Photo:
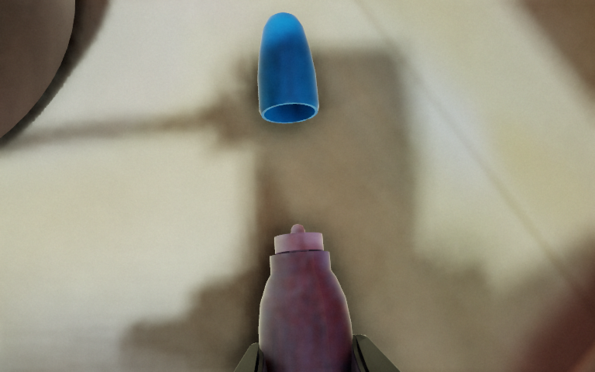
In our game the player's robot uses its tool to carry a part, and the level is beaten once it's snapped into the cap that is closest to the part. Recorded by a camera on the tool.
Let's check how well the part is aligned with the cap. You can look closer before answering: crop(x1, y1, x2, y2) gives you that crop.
crop(160, 0, 510, 350)
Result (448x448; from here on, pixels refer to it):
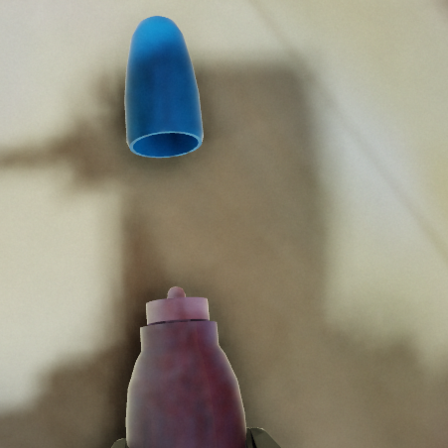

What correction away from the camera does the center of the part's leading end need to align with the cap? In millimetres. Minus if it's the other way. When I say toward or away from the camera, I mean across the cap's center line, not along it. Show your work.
Leading end at (175, 286), cap at (165, 145)
Gap along the axis ≈ 30.2 mm
Pushed straight in, it lands at (164, 148)
Its miss has a component of 2.7 px further from the camera
Scale that way ≈ 1.63 px/mm
Offset = 2.7 / 1.63 = 1.7 mm
Final answer: -1.7

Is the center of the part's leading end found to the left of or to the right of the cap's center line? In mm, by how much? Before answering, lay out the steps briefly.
Leading end at (175, 286), cap at (165, 145)
Gap along the axis ≈ 30.2 mm
Pushed straight in, it lands at (164, 148)
Its miss has a component of 1.4 px to the left
Scale that way ≈ 4.62 px/mm
Offset = 1.4 / 4.62 = 0.3 mm
Final answer: left, 0.3 mm

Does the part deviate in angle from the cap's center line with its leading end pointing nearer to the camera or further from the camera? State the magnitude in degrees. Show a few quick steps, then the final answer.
If it were straight, the part would be seen about 87° from end-on
It's seen about 81° from end-on
Its back end leans 87 - 81 = 6° nearer to the camera, so its leading end points further from the camera
Final answer: further, 6°

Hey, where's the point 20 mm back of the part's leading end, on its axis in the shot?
(182, 386)

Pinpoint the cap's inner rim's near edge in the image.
(164, 133)

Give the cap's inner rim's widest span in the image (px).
65 px

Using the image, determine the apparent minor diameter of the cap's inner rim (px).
23 px

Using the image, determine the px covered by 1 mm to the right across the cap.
4.7

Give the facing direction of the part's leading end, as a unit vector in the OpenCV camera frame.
[-0.07, -0.96, 0.26]

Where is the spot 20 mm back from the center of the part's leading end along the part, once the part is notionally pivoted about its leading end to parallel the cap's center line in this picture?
(183, 385)
